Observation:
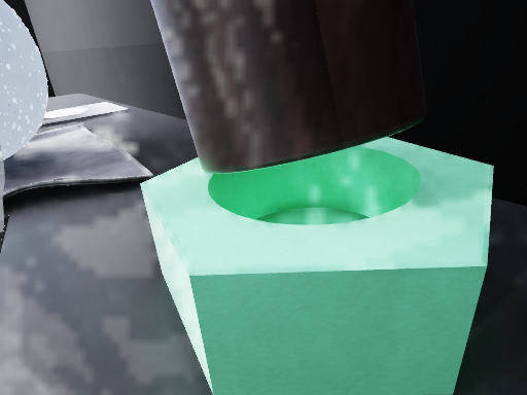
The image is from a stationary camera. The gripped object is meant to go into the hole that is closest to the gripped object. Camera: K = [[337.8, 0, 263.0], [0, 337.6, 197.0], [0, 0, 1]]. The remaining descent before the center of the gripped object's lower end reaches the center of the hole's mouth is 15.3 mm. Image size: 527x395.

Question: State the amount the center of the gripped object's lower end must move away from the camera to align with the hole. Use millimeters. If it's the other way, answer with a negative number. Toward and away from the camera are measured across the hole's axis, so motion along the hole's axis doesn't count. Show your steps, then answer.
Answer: Bottom at (309, 142), hole at (311, 173)
Gap along the axis ≈ 15.3 mm
Pushed straight in, it lands at (310, 178)
Its miss has a component of 4.9 px closer to the camera
Scale that way ≈ 0.93 px/mm
Offset = 4.9 / 0.93 = 5.3 mm
So: 5.3

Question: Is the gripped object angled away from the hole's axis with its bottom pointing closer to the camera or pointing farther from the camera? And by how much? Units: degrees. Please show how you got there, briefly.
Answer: If it were straight, the gripped object would be seen about 73° from end-on
It's seen about 84° from end-on
Its top leans 84 - 73 = 11° farther from the camera, so its bottom points closer to the camera
So: 11° closer

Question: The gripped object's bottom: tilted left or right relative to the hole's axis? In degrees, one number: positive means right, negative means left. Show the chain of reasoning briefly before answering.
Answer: Bottom at (309, 142)
30 mm back along its center line: (291, 61)
If it were straight, that would be at (308, 57)
The difference has a component of 17.4 px left
At about 2.84 px/mm, that's 17.4 / 2.84 = 6.1 mm
Its top leans asin(6.1 / 30) = 12° that way, so its bottom points right
So: 12

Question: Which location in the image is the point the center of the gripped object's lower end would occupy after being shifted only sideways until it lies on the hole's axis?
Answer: (310, 138)
